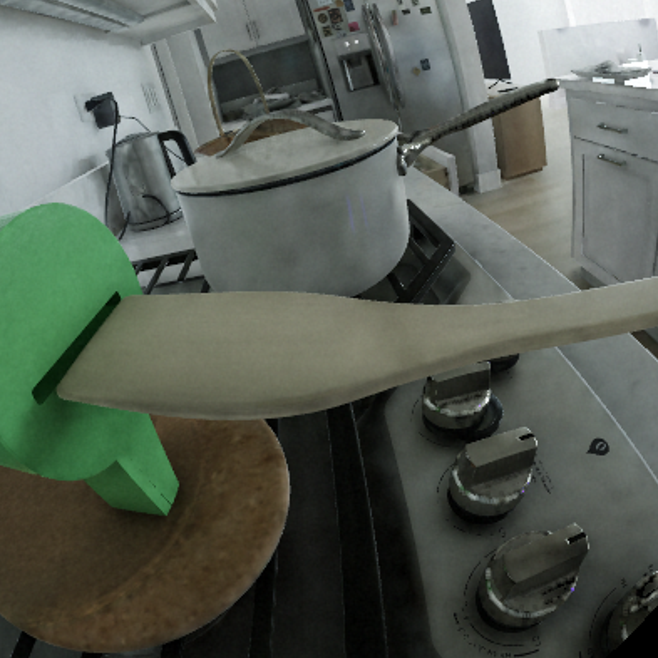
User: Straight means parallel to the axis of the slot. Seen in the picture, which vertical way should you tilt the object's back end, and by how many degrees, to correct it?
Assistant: Up, 6°
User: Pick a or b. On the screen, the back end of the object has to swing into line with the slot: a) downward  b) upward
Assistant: b
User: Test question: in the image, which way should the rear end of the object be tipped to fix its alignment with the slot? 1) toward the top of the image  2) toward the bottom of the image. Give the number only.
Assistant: 1
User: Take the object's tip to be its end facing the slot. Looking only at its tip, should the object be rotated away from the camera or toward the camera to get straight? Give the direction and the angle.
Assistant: Away from the camera, 8°
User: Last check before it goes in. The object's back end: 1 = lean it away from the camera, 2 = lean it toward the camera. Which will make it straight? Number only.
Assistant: 2
